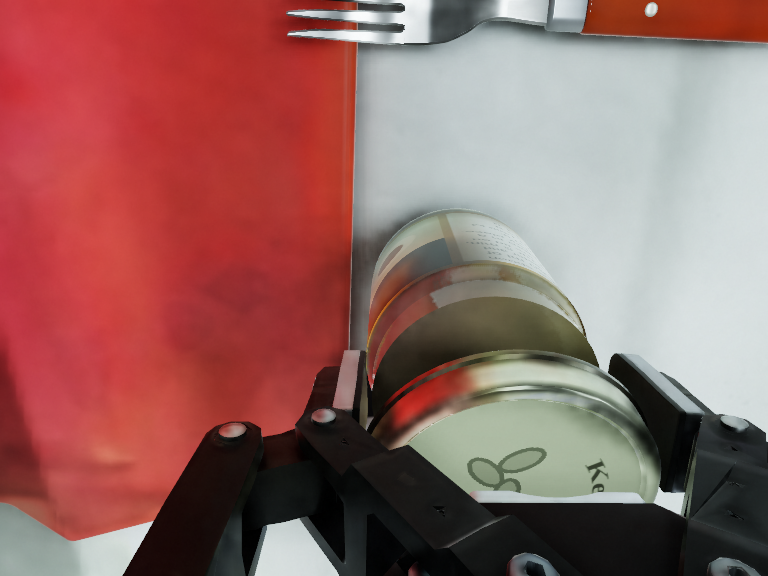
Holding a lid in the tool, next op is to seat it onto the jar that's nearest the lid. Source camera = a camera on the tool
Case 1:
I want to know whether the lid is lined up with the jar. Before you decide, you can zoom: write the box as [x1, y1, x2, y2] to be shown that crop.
[358, 166, 768, 576]
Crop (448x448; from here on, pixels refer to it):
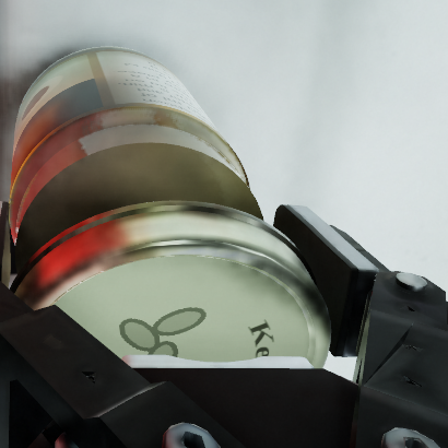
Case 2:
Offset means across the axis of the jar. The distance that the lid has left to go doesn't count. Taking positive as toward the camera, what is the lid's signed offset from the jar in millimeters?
-6.3 mm
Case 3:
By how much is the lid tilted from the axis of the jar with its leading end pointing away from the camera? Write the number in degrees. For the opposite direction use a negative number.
-6
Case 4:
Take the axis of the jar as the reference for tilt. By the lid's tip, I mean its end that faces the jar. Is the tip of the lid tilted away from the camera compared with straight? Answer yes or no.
no
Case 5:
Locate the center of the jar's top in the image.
(139, 256)
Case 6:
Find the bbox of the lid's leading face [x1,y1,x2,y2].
[2, 200, 314, 420]
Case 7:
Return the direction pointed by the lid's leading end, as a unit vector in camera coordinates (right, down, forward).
[0.00, -0.49, 0.87]
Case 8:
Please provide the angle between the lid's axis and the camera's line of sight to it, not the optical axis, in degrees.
49°
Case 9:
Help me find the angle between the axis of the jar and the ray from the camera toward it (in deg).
37°
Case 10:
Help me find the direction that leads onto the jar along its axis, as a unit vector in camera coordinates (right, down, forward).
[0.01, -0.39, 0.92]
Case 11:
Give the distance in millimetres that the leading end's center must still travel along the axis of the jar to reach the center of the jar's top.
19.5 mm
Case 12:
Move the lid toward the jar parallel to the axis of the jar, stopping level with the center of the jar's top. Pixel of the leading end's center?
(142, 275)
